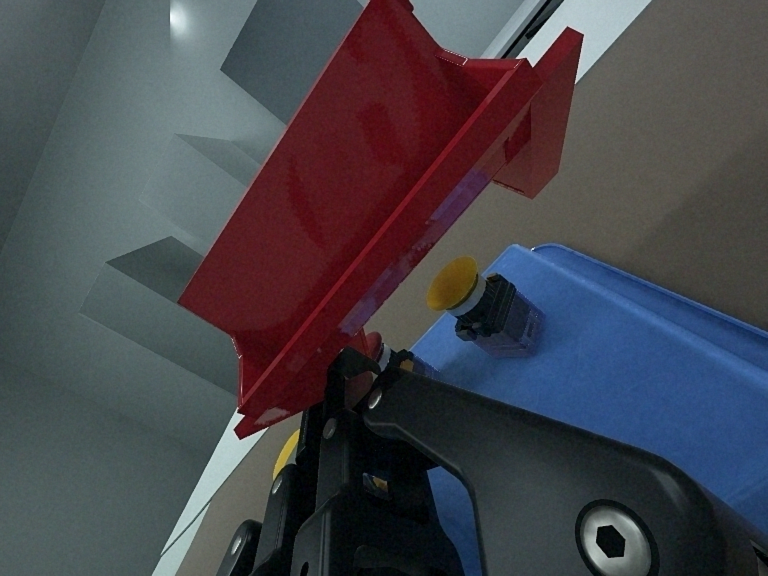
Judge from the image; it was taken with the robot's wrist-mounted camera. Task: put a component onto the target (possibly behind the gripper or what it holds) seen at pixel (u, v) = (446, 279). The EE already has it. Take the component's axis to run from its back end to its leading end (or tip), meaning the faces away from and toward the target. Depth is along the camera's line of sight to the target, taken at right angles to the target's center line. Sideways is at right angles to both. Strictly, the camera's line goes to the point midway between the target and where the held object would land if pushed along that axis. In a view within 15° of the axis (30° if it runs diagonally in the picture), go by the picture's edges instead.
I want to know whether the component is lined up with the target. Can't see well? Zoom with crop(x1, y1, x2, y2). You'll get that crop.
crop(170, 110, 530, 470)
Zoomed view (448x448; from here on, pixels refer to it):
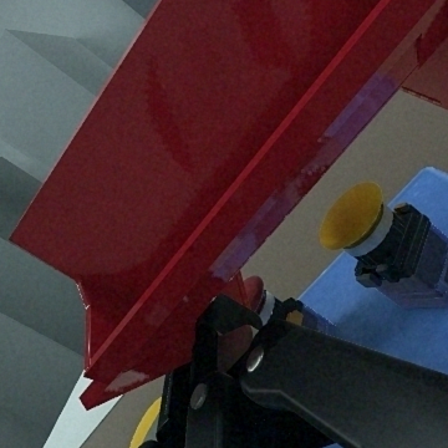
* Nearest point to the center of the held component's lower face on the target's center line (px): [277, 157]
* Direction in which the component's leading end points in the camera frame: [0.74, 0.47, 0.47]
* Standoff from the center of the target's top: 42.2 mm
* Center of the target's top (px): [343, 210]
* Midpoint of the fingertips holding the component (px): [218, 324]
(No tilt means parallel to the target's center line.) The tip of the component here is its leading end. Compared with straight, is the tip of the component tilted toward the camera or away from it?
The tip is tilted 13° away from the camera.
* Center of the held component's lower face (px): [284, 149]
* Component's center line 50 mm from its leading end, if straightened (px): [194, 75]
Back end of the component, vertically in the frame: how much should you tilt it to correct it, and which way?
2°, up
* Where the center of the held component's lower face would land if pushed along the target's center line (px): [350, 203]
